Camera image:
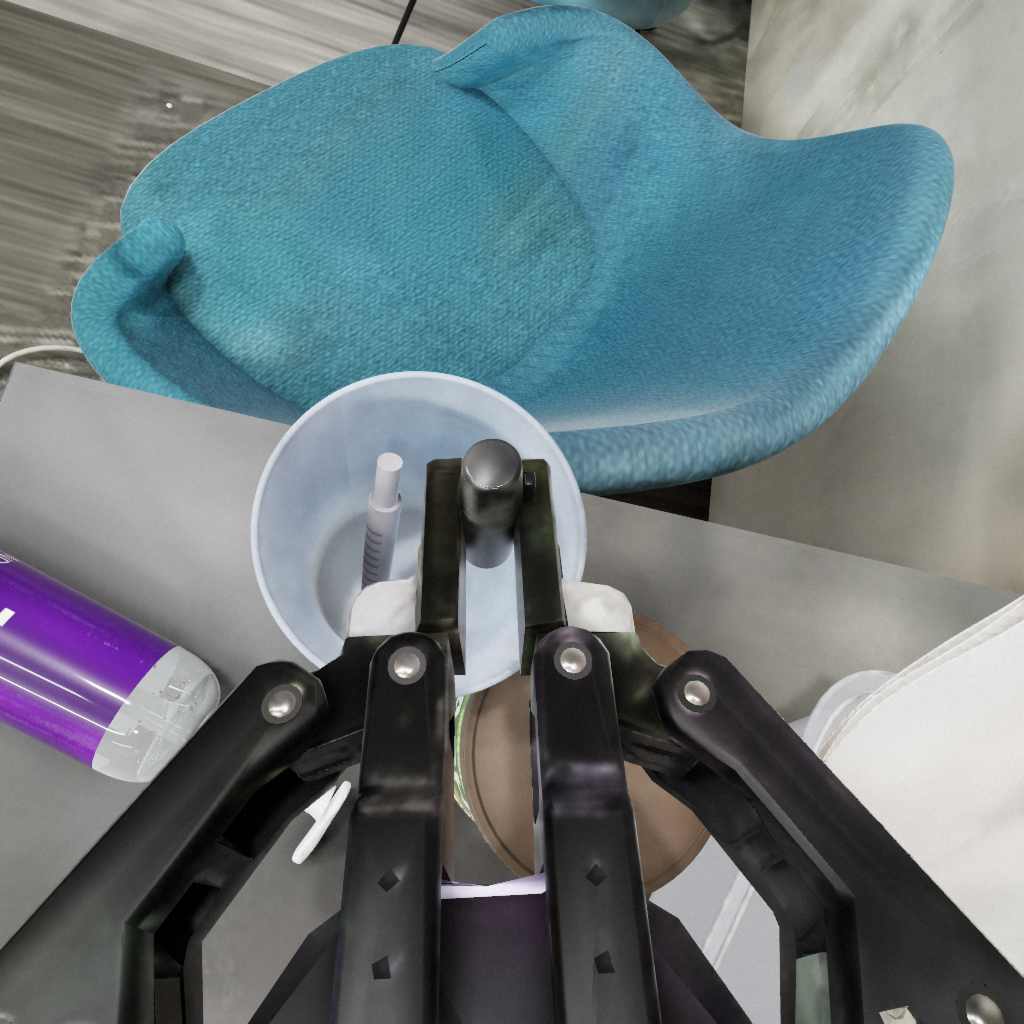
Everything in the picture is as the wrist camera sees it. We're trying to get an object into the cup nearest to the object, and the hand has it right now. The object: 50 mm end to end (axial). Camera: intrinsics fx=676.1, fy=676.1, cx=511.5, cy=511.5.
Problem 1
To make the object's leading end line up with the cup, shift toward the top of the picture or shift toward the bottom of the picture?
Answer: up
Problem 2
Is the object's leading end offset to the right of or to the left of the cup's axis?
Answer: right
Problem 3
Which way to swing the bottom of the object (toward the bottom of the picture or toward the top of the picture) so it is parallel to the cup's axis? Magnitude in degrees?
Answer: 5° up
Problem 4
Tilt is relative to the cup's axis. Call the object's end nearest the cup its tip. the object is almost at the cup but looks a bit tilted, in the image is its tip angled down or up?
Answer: its tip is angled down.
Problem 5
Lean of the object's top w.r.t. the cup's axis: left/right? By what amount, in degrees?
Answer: 11° left
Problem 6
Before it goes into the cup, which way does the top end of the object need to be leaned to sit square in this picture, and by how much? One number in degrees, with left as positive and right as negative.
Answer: -11°
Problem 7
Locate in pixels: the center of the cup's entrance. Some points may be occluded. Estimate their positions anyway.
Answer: [428, 527]
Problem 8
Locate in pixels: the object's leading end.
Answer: [486, 543]
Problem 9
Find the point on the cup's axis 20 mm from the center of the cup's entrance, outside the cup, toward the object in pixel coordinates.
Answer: [438, 510]
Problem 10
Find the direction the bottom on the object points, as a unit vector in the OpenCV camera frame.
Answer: [-0.05, 0.31, 0.95]
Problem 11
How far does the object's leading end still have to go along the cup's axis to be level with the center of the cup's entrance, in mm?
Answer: Unclear when looking along the axis: roughly 14 to 34 mm. A side view would settle it.
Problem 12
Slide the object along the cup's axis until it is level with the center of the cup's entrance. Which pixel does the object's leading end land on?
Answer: [466, 560]
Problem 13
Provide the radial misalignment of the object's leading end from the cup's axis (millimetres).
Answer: 14
